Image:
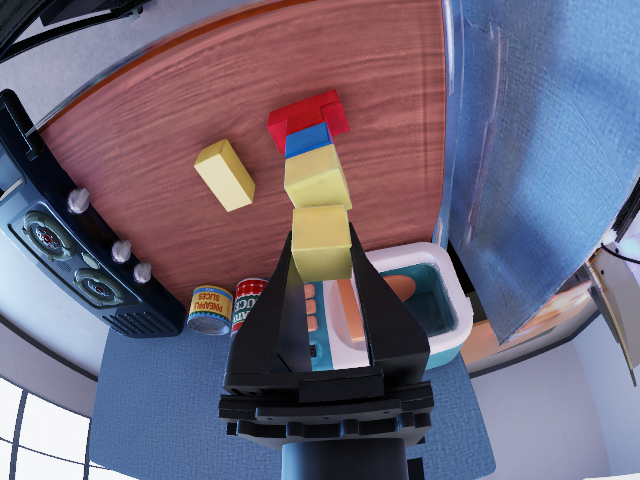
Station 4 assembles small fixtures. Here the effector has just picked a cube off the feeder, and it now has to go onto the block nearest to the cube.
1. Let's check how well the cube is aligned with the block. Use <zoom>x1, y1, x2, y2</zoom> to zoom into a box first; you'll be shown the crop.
<zoom>220, 140, 380, 300</zoom>
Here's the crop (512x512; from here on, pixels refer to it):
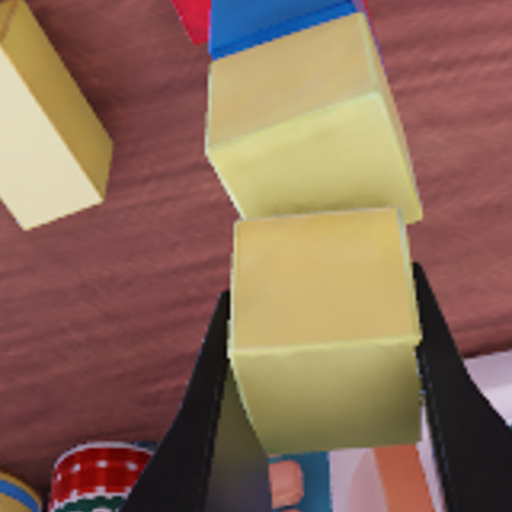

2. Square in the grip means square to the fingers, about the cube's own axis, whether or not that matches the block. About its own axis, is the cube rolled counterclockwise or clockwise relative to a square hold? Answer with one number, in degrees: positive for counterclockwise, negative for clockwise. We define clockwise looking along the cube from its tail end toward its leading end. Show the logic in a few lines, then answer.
Across its leading end, its midline runs from (245, 277) to (405, 264)
Square in the fingers, that would run from (247, 282) to (405, 258)
So it's rolled about 6° clockwise
=> -6

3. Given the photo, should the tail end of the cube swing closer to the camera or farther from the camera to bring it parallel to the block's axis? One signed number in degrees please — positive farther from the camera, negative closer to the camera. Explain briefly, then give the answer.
Leading end at (325, 270)
20 mm back along its center line: (330, 357)
If it were straight, that would be at (334, 354)
The difference has a component of 3.2 px farther from the camera
At about 3.94 px/mm, that's 3.2 / 3.94 = 0.8 mm
Its tail end leans asin(0.8 / 20) = 2° that way, so its leading end points closer to the camera
=> -2

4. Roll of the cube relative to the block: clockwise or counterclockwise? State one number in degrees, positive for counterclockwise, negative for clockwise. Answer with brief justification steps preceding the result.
Across its leading end, its midline runs from (245, 277) to (405, 264)
Matched to the block, that would run from (250, 289) to (403, 250)
So it's rolled about 14° clockwise
=> -14

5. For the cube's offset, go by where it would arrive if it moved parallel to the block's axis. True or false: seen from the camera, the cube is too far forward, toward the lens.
False

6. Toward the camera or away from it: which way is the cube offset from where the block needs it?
Away
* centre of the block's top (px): (319, 185)
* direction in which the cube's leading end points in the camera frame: [-0.03, -0.76, 0.65]
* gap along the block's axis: 3.5 mm
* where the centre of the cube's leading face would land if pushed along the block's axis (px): (324, 257)
